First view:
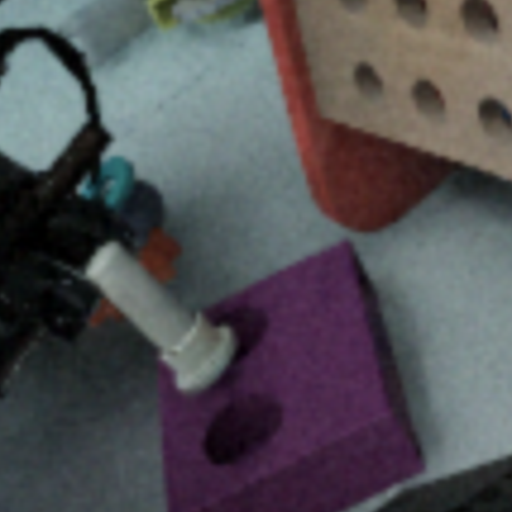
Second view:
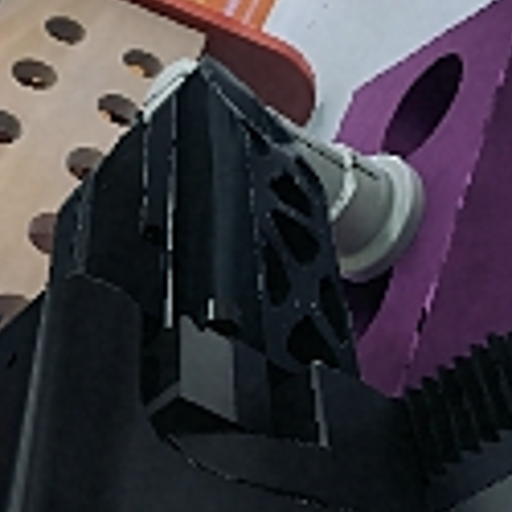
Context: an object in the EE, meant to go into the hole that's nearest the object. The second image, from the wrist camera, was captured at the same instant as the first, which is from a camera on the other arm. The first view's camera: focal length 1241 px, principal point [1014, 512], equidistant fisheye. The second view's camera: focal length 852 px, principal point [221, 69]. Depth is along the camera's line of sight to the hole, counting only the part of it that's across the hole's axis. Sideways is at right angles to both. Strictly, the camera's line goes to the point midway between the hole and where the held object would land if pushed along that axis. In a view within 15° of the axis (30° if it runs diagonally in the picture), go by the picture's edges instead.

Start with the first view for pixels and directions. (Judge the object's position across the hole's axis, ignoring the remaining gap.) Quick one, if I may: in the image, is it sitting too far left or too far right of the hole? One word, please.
left
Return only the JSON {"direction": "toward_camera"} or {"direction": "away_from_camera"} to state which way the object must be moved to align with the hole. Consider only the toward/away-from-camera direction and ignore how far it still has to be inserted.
{"direction": "away_from_camera"}
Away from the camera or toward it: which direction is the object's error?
Toward the camera.
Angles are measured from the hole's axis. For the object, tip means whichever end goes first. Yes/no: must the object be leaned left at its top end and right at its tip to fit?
no
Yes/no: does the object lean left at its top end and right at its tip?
yes
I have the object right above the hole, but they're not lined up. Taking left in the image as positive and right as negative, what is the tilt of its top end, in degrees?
12°
